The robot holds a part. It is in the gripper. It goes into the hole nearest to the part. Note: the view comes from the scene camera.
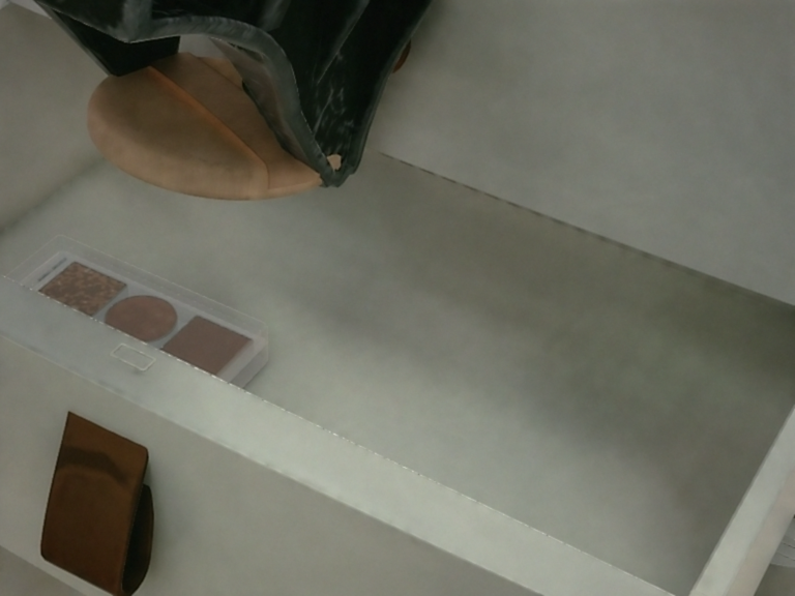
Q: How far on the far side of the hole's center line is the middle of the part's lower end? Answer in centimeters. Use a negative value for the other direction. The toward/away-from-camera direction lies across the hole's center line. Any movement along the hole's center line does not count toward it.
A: +1.98

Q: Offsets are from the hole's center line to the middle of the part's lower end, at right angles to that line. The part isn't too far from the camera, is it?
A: Yes, it is.

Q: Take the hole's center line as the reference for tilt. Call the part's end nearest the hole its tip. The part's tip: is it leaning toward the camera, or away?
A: toward

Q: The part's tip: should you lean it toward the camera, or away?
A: away

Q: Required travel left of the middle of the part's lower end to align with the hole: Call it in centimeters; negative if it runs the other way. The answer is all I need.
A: -1.15

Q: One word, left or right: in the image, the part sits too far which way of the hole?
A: left

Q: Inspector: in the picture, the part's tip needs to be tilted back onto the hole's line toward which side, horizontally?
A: Right
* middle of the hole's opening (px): [270, 237]
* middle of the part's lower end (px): [216, 142]
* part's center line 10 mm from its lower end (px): [221, 101]
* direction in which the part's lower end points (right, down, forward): [-0.17, 0.83, 0.52]
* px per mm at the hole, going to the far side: 2.8
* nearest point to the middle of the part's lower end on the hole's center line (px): [270, 194]
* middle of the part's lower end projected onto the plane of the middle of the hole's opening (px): [218, 184]
